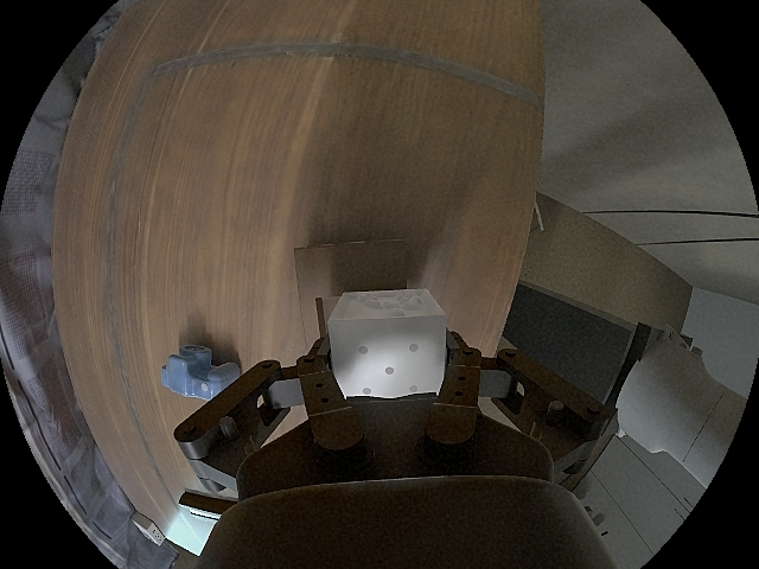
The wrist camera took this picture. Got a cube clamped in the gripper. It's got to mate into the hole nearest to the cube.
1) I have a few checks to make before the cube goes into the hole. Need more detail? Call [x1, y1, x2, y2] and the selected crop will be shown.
[270, 220, 500, 450]
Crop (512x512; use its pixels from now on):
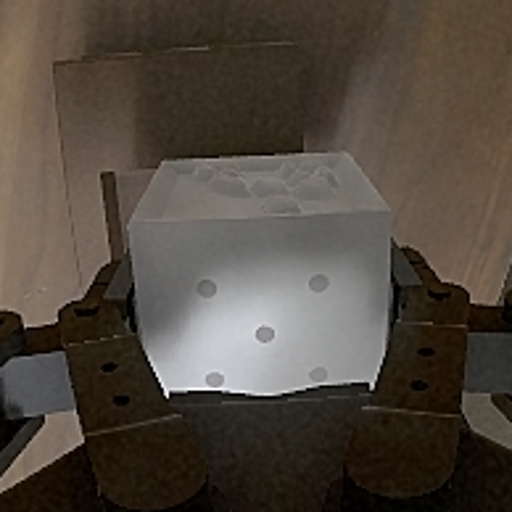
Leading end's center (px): [259, 243]
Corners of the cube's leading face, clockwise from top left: [161, 160], [348, 151], [347, 316], [177, 324]
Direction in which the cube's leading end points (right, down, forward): [0.00, -0.21, 0.98]
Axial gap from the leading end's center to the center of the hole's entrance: 19.8 mm
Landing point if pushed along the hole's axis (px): [257, 222]
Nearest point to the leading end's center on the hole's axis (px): [184, 270]
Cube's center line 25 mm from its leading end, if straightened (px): [262, 277]
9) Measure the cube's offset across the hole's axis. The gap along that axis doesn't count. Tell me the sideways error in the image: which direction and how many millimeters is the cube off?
Right, 21.3 mm
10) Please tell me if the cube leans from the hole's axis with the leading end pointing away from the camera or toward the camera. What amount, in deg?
Toward, 1°
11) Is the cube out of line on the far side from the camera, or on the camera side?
On the camera side, 10.7 mm.
